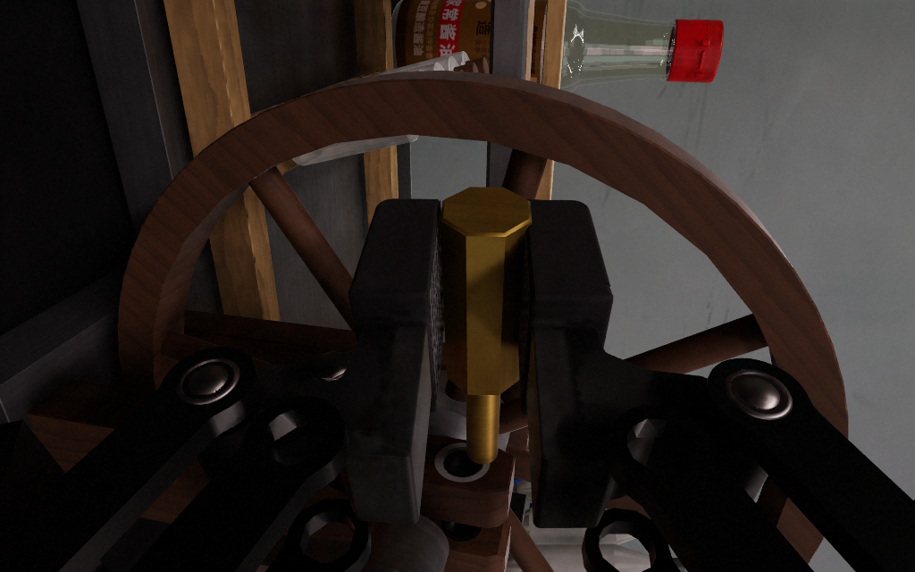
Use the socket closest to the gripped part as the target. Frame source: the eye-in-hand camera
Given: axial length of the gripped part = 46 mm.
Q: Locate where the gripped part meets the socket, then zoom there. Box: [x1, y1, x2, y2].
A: [360, 270, 630, 540]
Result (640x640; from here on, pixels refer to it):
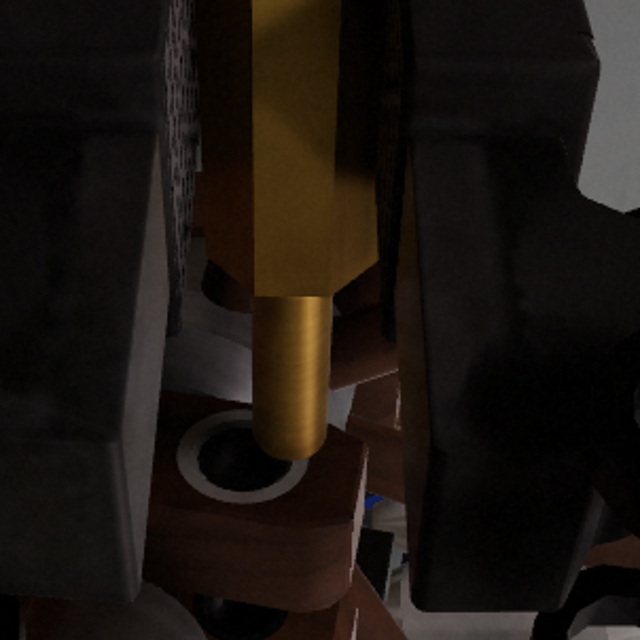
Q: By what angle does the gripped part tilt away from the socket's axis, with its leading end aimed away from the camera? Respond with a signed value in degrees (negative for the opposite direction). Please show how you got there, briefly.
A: If it were straight, the gripped part would be seen about 48° from end-on
It's seen about 35° from end-on
Its tail end leans 48 - 35 = 13° nearer to the camera, so its leading end points further from the camera
=> 13
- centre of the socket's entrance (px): (242, 456)
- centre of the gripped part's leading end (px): (289, 436)
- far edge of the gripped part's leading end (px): (288, 405)
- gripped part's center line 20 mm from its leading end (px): (292, 233)
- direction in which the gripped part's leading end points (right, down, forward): [0.02, 0.77, 0.64]
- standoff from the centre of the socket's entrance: 1.9 mm
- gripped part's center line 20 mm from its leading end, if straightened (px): (288, 184)
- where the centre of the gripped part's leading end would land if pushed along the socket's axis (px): (289, 458)
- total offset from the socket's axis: 3.2 mm
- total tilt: 13°
